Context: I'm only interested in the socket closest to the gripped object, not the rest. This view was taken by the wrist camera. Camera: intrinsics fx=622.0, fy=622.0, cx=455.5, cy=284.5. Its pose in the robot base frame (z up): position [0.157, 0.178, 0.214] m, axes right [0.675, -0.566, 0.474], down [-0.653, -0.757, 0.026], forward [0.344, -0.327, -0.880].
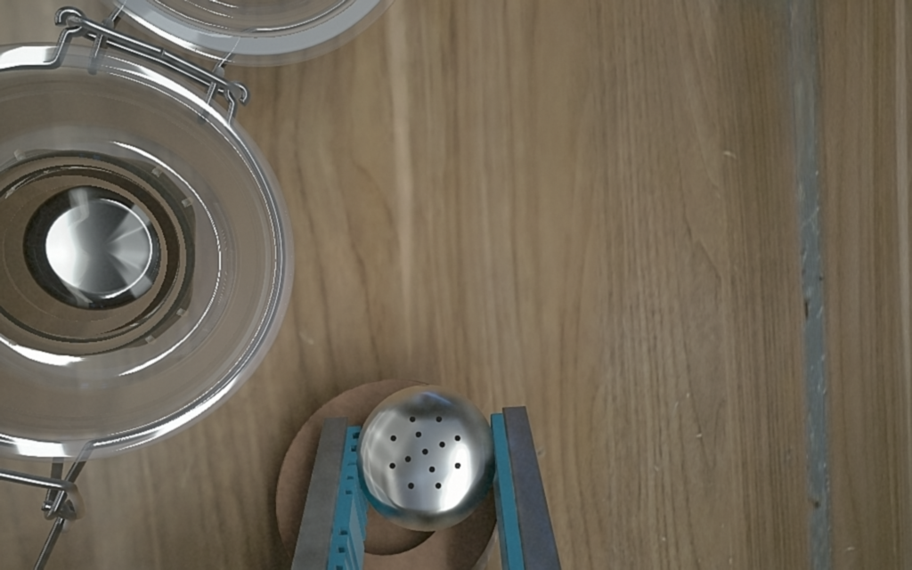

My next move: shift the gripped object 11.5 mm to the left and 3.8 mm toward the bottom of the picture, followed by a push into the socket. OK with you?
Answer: No. Swing the gripped object's rear end 3.0 degrees to the left and 8.3 degrees toward the top of the picture, pivoting on its leading end. Then make that move, and guide it straight in.
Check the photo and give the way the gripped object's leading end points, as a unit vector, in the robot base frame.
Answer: [0.07, -0.59, -0.81]
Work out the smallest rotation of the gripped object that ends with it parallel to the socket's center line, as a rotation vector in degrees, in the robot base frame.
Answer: [-8, 3, -3]
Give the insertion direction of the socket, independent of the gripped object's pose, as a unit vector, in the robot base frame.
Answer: [0.00, -0.69, -0.72]
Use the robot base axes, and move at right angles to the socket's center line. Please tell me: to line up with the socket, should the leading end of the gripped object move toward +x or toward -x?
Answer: -x
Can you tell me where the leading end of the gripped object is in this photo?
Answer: (428, 461)
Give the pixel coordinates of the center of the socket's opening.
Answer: (388, 484)
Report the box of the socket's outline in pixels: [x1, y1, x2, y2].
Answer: [322, 420, 453, 555]
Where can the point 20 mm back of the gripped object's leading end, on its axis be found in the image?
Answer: (425, 452)
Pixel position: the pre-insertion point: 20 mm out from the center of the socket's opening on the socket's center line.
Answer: (376, 465)
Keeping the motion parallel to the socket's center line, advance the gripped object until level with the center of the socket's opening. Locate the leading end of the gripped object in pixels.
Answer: (431, 469)
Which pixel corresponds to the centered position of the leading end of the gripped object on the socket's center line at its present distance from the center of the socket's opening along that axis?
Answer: (383, 477)
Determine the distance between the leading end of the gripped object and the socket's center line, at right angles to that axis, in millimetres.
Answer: 12.1 mm
